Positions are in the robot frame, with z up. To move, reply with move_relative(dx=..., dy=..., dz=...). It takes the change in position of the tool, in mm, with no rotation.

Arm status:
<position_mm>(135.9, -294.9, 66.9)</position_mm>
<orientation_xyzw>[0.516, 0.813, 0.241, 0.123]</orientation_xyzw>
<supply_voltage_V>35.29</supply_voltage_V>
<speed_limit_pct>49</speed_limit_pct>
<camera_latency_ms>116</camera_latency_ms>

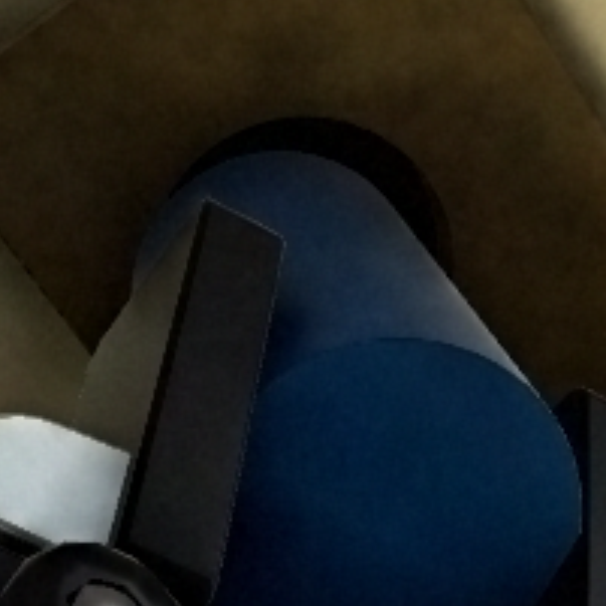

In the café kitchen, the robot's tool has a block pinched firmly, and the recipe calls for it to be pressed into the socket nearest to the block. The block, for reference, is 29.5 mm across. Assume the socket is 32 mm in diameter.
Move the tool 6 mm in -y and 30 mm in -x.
move_relative(dx=-30.0, dy=-6.0, dz=0.0)
